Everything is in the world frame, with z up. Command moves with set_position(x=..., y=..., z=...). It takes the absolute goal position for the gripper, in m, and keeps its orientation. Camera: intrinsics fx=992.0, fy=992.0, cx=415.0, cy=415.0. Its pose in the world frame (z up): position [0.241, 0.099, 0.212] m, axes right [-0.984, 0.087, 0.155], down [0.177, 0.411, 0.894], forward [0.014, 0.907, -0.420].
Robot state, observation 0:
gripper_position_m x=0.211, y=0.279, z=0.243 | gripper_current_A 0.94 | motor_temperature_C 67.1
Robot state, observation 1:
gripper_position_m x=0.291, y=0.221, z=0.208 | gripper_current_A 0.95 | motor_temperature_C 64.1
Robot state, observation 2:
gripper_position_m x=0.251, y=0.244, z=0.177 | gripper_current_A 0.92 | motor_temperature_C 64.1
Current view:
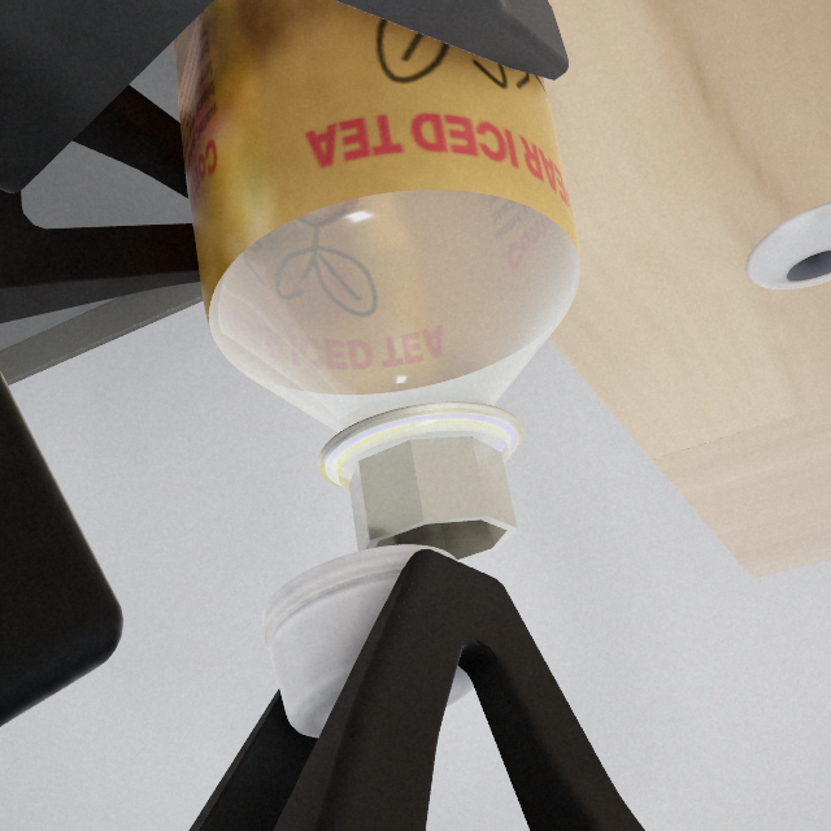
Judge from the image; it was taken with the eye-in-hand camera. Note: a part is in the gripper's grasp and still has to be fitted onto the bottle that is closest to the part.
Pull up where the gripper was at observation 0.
x=0.211, y=0.279, z=0.243
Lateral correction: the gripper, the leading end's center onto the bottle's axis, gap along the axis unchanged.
set_position(x=0.239, y=0.244, z=0.177)
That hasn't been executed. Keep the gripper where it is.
set_position(x=0.251, y=0.244, z=0.177)
